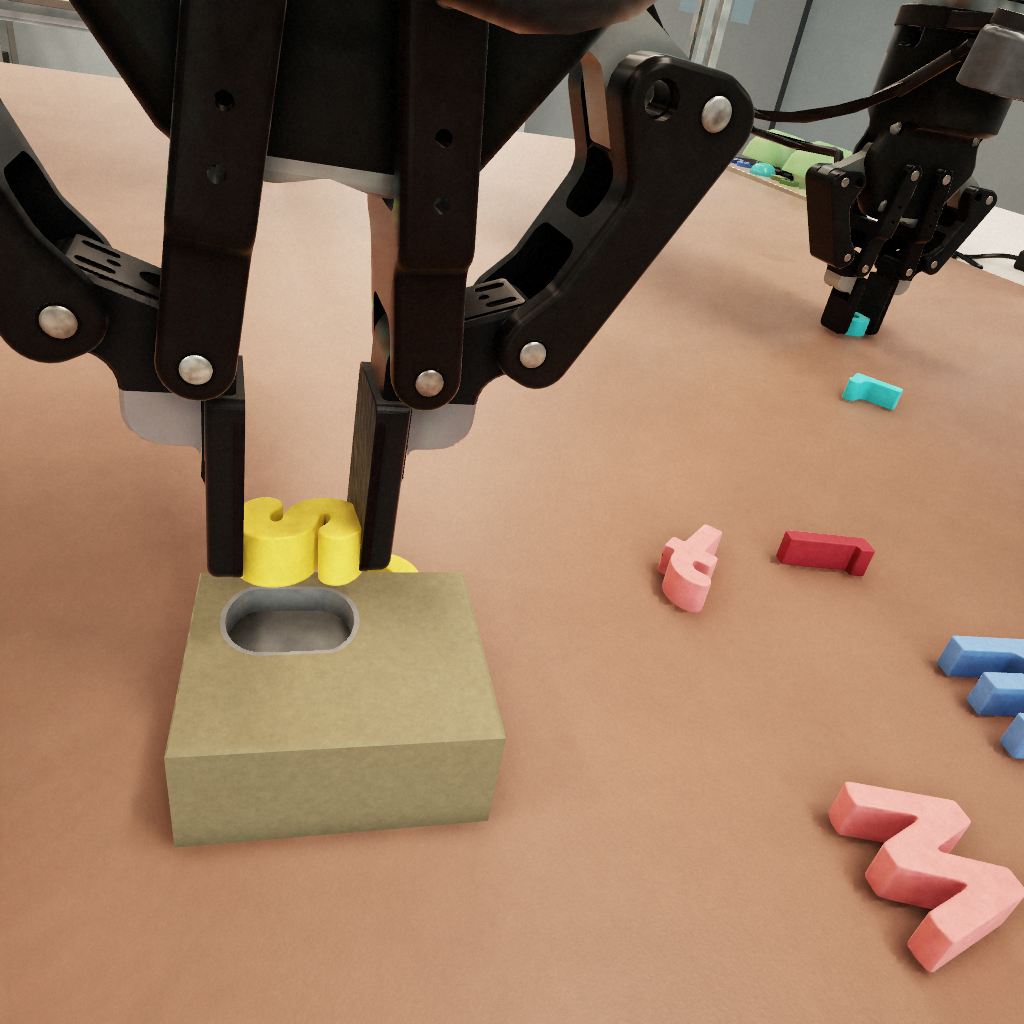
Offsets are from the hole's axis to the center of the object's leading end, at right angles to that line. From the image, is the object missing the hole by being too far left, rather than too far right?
No

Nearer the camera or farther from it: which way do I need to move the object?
Farther from it.

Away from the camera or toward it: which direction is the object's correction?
Away from the camera.

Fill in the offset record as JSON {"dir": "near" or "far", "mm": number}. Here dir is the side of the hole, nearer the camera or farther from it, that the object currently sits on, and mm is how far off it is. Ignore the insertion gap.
{"dir": "near", "mm": 2.0}

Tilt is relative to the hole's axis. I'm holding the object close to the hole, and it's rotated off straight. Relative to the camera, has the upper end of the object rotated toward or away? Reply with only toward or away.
away

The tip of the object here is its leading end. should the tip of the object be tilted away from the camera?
yes

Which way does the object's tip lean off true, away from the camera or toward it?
Toward
